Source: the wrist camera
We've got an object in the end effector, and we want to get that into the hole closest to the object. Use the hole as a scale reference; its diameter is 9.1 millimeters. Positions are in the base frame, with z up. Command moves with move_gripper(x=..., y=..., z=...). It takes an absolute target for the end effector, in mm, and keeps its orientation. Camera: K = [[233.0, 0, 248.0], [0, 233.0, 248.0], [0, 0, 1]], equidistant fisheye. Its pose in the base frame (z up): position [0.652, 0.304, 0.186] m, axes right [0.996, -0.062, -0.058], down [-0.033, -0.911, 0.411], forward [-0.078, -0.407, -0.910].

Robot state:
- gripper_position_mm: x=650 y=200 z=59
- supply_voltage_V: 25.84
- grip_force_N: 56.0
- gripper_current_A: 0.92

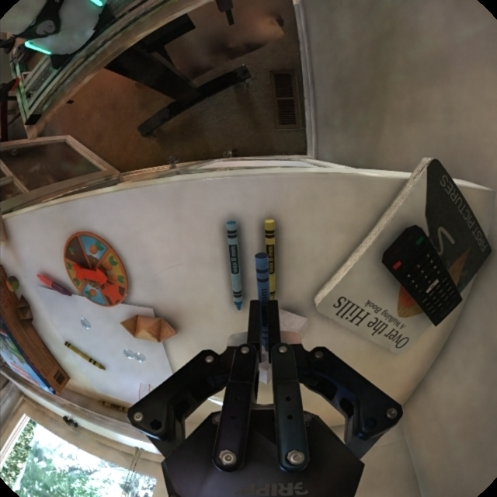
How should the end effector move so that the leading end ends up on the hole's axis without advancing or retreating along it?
move_gripper(x=646, y=200, z=63)
